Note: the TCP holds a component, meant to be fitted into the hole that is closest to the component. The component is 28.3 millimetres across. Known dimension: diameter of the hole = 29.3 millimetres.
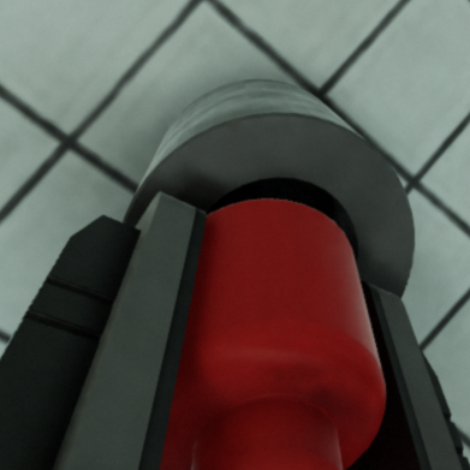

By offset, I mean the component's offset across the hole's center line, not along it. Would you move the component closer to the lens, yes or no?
No

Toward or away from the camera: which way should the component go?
Away from the camera

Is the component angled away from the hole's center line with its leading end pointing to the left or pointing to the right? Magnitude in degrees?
6° right

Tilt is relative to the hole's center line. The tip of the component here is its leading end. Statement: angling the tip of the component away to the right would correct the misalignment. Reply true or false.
false

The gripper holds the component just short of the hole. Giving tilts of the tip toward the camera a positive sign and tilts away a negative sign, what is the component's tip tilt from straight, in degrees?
+13°

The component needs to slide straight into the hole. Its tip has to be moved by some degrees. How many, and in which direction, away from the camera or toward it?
13 degrees, away from the camera.
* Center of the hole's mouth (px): (275, 260)
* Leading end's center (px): (263, 272)
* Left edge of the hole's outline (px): (186, 281)
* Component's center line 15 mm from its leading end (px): (265, 364)
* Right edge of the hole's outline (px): (357, 240)
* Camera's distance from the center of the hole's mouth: 8.2 cm
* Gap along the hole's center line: 6.7 mm
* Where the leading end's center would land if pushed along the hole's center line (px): (260, 250)
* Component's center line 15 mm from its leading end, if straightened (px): (273, 340)
